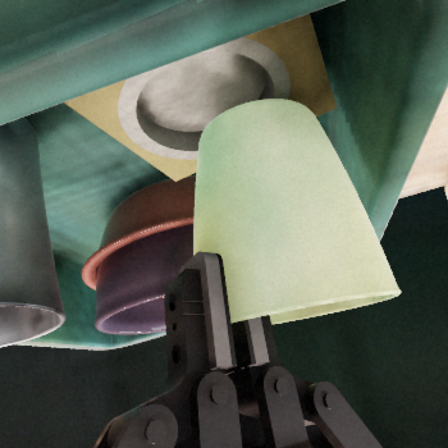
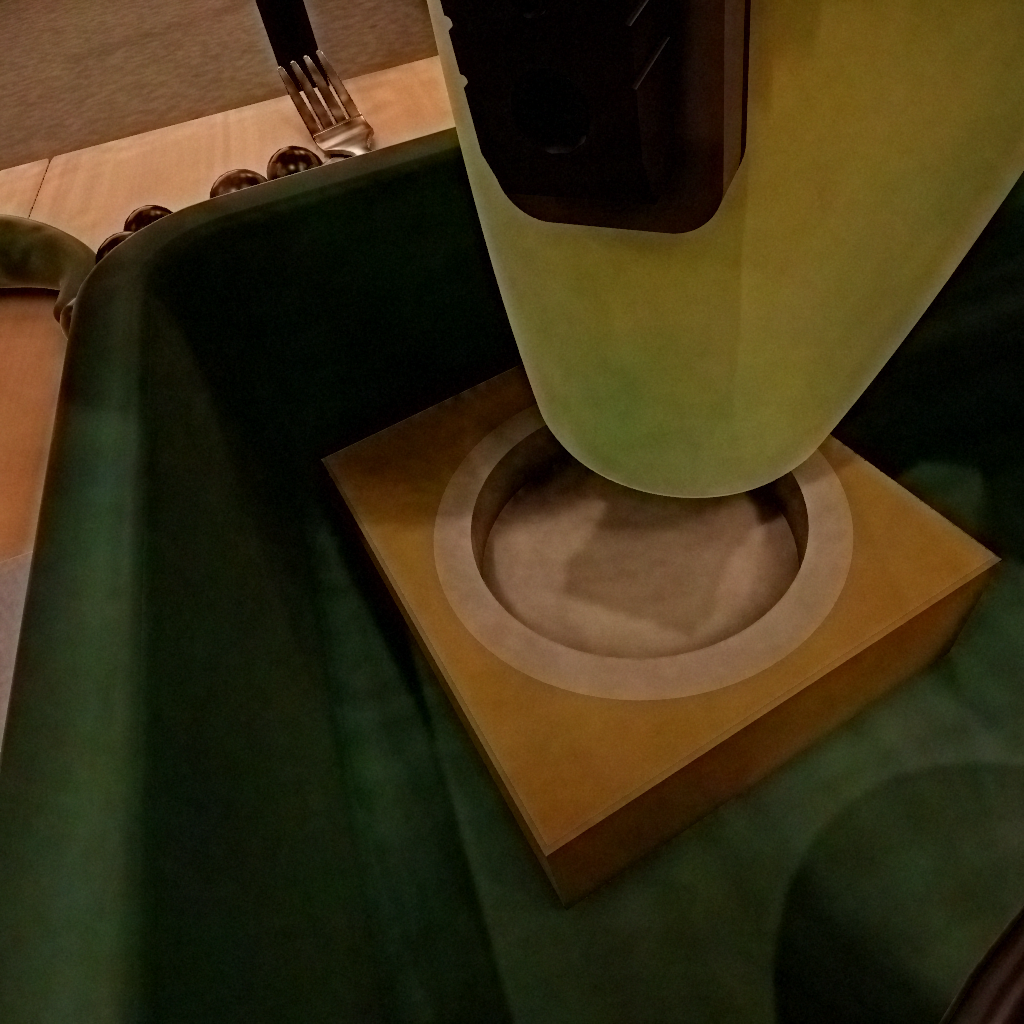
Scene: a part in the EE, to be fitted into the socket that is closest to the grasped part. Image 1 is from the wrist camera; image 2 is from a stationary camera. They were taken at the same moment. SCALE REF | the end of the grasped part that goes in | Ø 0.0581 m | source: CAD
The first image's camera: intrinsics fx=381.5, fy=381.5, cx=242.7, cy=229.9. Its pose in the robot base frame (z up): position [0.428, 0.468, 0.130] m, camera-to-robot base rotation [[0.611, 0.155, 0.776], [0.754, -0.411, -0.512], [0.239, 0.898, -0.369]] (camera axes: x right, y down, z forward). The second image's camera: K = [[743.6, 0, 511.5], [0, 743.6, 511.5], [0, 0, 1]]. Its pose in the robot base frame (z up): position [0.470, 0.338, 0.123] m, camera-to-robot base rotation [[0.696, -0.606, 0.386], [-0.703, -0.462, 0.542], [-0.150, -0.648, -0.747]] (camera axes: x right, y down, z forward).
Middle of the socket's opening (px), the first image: [207, 109]
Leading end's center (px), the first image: [257, 133]
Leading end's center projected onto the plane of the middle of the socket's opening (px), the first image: [252, 120]
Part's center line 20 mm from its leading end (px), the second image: [694, 304]
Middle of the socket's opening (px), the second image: [632, 512]
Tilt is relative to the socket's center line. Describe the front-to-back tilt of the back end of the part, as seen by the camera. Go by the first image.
Leaning away from the camera
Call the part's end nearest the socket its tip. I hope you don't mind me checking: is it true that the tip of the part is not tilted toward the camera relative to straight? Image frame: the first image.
No
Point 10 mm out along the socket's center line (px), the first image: [212, 128]
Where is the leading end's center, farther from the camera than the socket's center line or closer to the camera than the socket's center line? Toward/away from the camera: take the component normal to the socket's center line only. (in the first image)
Farther
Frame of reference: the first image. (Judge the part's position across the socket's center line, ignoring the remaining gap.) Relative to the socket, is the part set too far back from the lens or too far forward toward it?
Too far back from the lens, 16.4 mm.
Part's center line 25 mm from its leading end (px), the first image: [267, 183]
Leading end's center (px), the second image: [679, 393]
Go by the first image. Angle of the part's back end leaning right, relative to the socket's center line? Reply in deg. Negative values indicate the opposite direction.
-4
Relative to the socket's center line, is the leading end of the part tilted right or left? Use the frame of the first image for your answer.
Right
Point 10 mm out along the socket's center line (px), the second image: [631, 473]
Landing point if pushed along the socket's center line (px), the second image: [678, 423]
